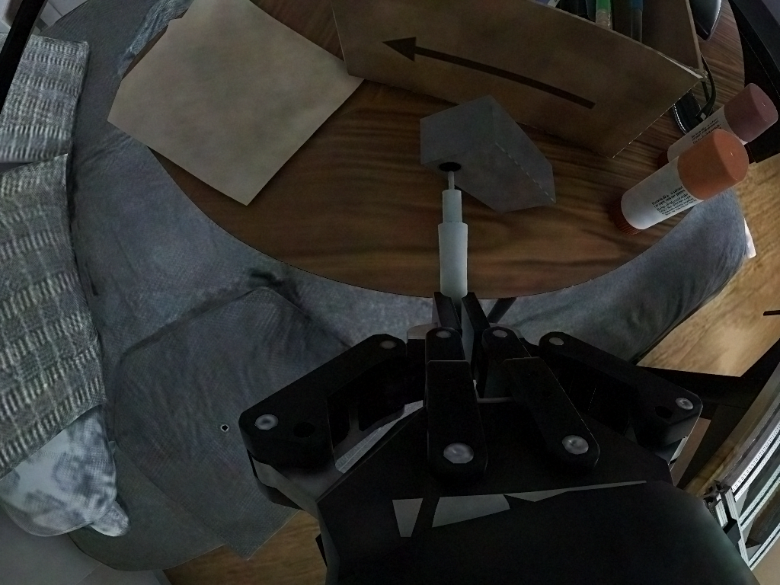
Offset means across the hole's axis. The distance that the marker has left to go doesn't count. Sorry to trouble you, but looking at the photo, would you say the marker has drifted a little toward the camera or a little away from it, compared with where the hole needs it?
away

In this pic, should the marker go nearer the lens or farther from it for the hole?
Nearer

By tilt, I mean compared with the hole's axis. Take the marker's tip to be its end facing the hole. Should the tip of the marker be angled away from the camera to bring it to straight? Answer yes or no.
yes
